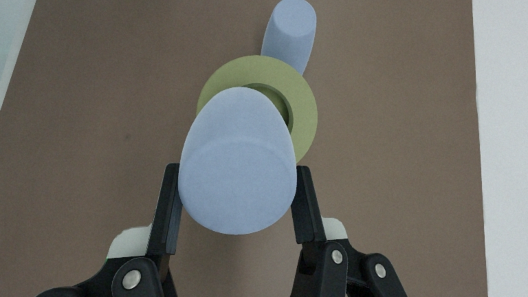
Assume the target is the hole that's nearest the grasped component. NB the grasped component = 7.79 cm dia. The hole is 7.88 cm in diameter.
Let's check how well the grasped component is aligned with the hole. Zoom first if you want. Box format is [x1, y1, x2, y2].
[170, 30, 350, 210]
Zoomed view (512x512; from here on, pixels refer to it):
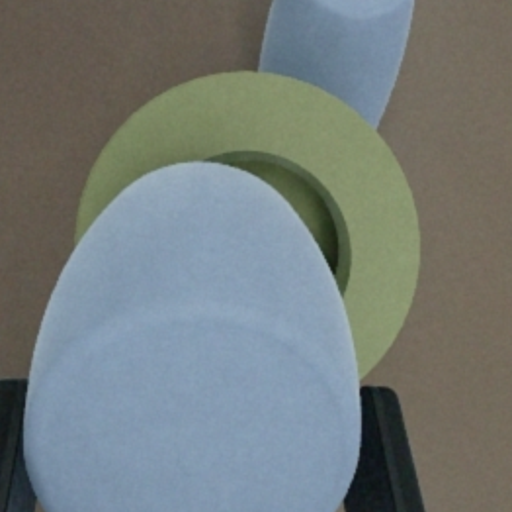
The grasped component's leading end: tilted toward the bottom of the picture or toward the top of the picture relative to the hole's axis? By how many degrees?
up, 8.0°
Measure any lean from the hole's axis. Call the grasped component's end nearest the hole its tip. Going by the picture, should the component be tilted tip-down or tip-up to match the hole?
tip-down
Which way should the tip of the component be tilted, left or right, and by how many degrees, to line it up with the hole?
Right, 6.3 degrees
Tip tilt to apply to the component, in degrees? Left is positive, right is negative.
-6.3°
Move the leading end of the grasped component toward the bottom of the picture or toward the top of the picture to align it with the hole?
up
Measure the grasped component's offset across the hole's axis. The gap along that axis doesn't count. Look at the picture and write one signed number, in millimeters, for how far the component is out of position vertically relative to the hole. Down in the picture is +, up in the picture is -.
+5.0 mm
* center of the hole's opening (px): (247, 261)
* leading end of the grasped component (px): (204, 280)
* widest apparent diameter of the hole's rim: 211 px
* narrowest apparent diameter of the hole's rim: 207 px
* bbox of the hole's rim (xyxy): [143, 150, 351, 360]
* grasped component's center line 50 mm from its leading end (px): (202, 333)
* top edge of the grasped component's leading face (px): (200, 161)
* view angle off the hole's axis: 6.0°
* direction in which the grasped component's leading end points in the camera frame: [-0.11, -0.38, 0.92]
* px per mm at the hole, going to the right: 2.6
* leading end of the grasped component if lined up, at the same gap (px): (245, 265)
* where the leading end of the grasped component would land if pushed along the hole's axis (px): (209, 274)
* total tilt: 10.2°
